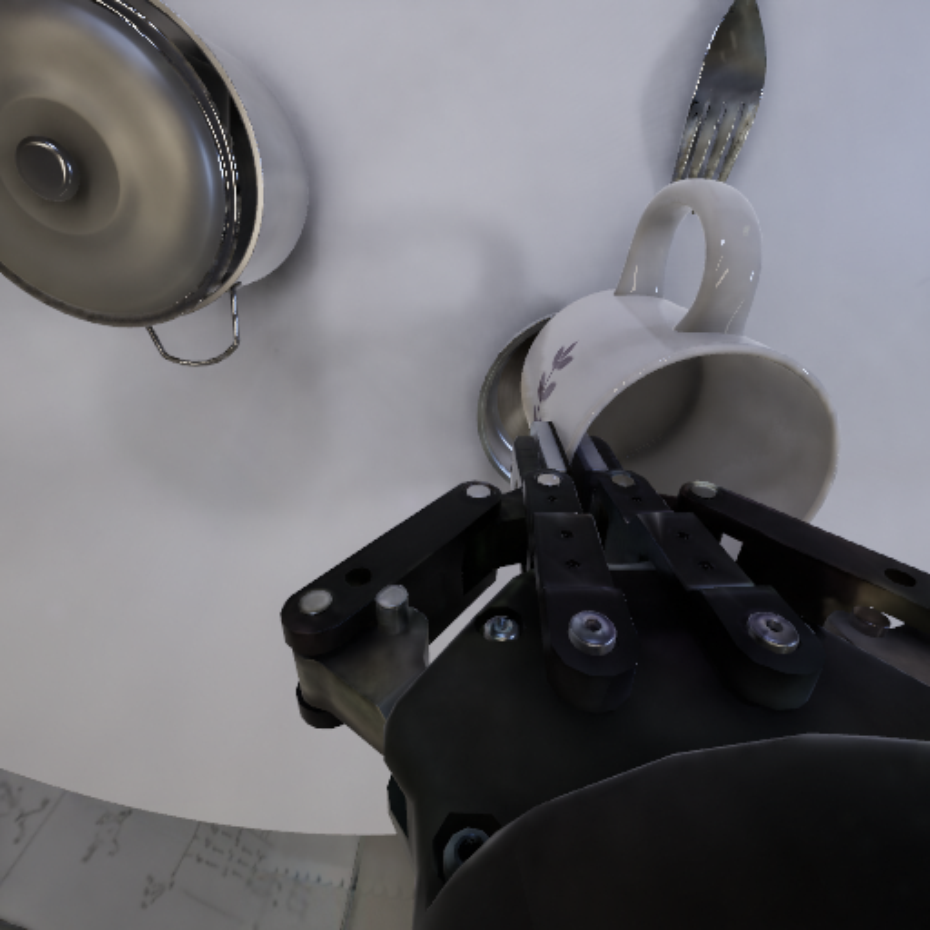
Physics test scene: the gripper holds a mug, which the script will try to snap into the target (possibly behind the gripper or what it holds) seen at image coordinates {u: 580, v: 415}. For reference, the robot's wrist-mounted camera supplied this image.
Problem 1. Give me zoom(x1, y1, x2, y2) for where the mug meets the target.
zoom(360, 90, 790, 520)
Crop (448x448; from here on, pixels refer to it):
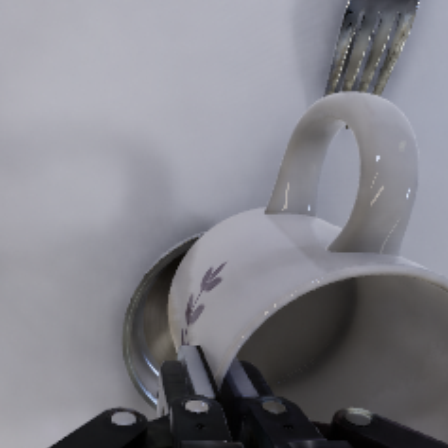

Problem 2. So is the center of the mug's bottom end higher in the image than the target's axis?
yes

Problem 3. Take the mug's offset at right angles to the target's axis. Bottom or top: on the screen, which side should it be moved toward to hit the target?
bottom
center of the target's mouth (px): (230, 339)
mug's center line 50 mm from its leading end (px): (297, 347)
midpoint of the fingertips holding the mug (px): (199, 373)
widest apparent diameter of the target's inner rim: 210 px
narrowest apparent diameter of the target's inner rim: 185 px
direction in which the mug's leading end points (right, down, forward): [-0.01, -0.45, 0.89]
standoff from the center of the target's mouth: 0.5 mm
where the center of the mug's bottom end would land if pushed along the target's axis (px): (260, 304)
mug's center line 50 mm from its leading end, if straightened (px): (297, 348)
